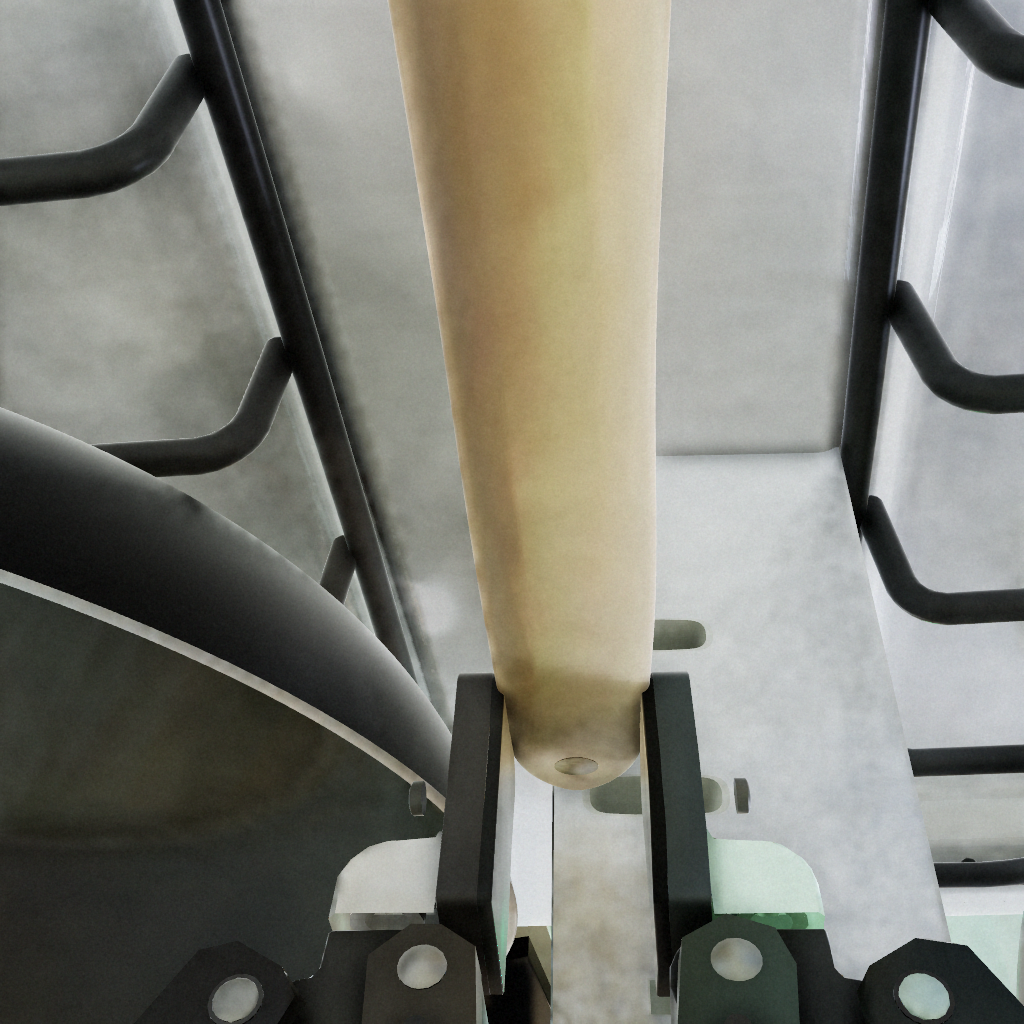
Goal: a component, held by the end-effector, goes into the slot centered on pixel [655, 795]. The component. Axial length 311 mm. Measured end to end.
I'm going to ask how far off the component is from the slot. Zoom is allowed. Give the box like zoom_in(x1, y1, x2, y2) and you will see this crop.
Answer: zoom_in(330, 410, 840, 920)
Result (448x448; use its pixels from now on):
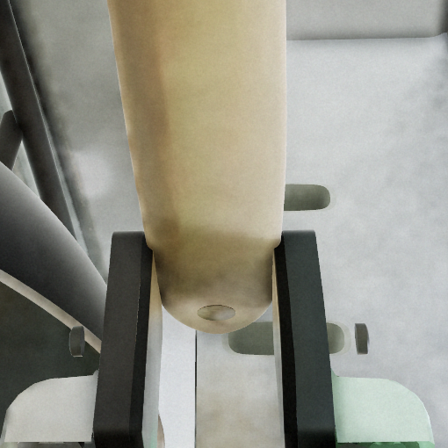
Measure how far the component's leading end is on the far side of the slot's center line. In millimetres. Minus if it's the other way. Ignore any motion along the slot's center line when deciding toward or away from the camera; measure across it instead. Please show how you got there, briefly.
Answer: Leading end at (217, 319), slot at (286, 338)
Gap along the axis ≈ 12.1 mm
Pushed straight in, it lands at (219, 354)
Its miss has a component of 17.9 px to the near side
Scale that way ≈ 4.84 px/mm
Offset = 17.9 / 4.84 = 3.7 mm
=> -3.7
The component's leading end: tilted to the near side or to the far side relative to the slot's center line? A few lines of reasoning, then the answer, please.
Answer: If it were straight, the component would be seen about 31° from end-on
It's seen about 23° from end-on
Its tail end leans 31 - 23 = 8° to the near side, so its leading end points to the far side
=> far side
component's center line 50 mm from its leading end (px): (205, 174)
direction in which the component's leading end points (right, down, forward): [0.08, 0.57, 0.82]
